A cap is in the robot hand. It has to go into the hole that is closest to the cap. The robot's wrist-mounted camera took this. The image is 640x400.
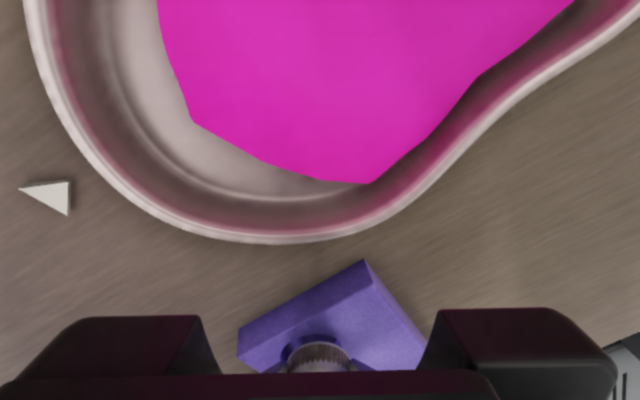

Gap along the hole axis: 5.9 mm
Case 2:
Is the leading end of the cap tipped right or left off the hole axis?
Right
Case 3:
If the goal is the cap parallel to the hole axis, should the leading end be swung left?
Yes
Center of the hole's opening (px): (311,354)
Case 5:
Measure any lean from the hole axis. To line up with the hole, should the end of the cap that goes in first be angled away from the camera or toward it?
toward
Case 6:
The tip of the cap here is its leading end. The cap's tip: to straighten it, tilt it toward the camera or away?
Toward, by 10°.
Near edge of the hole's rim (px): (308,334)
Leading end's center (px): (318,364)
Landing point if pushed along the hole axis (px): (316,353)
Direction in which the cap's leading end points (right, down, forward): [-0.04, -0.38, 0.93]
